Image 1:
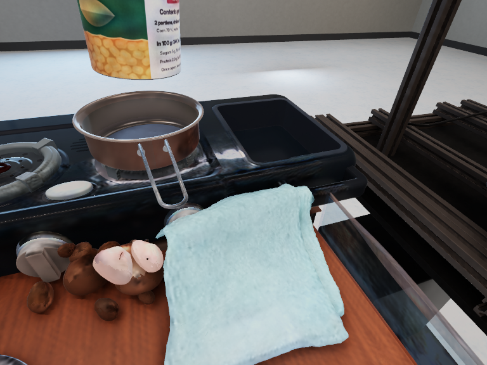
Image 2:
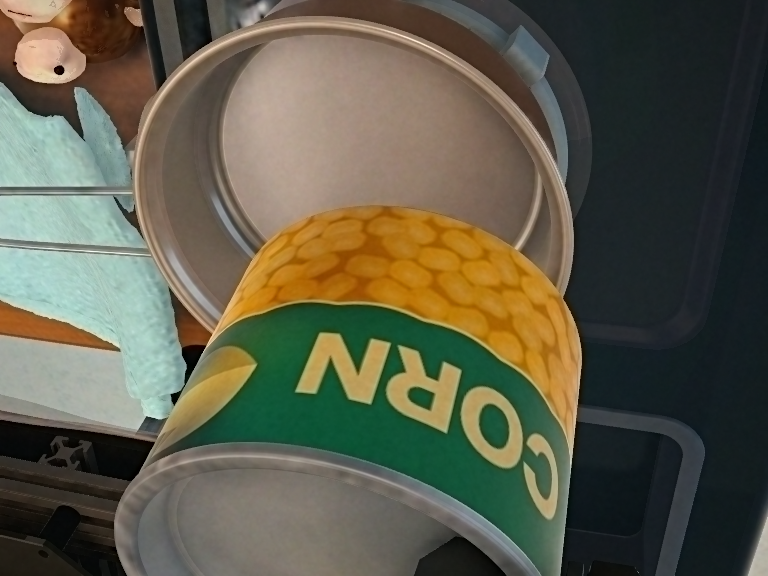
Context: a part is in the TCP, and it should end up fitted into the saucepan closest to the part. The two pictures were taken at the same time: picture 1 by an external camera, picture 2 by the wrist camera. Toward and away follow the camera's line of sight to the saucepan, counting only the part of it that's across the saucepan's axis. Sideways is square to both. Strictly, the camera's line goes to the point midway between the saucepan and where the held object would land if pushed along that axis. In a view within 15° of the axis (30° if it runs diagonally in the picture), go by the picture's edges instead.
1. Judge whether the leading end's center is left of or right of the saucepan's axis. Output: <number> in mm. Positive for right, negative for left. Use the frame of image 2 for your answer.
+19.4

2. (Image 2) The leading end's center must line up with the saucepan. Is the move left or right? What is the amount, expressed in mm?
Left, 19.4 mm

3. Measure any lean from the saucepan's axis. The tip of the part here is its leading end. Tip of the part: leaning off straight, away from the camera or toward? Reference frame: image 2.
Toward

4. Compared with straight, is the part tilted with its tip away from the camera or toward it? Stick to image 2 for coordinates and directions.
It's tilted with its tip toward the camera.

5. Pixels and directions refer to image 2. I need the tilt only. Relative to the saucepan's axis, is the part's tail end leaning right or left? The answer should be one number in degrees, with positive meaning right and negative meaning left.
+1
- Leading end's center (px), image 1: (138, 67)
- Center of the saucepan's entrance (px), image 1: (142, 111)
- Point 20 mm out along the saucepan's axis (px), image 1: (137, 86)
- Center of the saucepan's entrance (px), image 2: (345, 238)
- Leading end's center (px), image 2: (405, 344)
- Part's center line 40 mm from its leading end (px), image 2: (352, 518)
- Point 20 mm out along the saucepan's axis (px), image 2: (319, 292)
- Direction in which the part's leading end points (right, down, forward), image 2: [0.23, -0.65, 0.73]
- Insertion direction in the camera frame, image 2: [0.23, -0.59, 0.78]
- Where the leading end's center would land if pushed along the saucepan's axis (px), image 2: (432, 260)
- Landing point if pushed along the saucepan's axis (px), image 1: (145, 102)
